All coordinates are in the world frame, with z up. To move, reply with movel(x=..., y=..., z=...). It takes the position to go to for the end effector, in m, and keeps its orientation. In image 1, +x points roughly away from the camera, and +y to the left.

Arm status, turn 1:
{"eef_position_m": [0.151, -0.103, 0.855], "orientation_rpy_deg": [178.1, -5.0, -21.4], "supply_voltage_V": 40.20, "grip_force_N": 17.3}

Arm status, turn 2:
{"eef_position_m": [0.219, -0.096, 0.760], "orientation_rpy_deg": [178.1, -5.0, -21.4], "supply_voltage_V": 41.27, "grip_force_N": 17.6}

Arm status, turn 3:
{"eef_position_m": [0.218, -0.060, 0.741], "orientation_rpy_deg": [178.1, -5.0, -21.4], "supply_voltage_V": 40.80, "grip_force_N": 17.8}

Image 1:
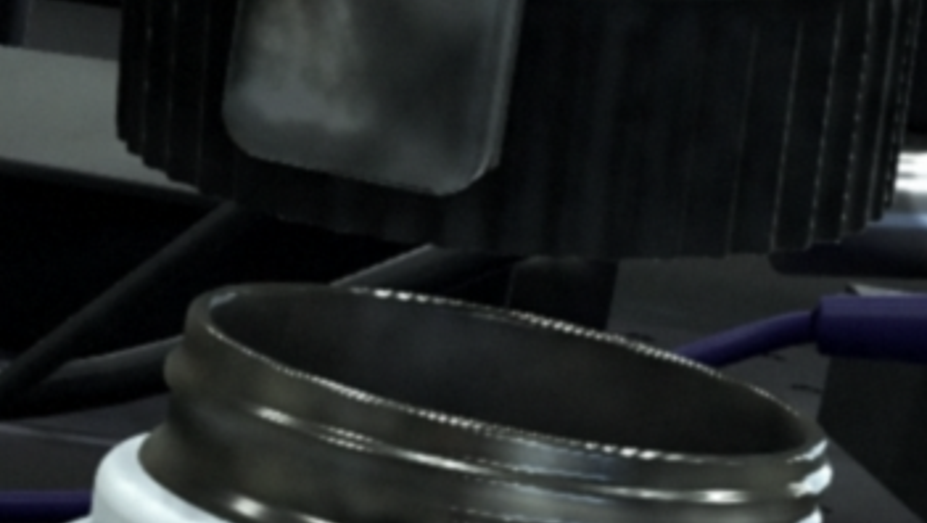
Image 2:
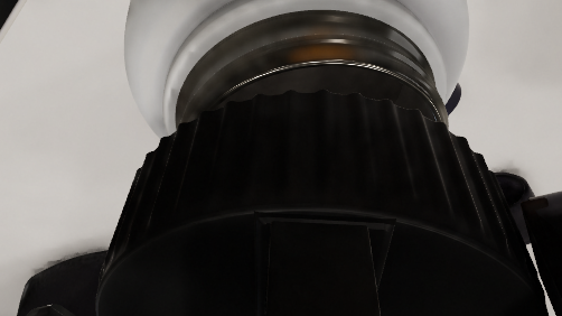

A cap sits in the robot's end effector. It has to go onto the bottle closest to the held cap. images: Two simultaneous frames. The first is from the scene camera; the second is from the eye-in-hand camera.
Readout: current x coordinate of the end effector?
0.218 m
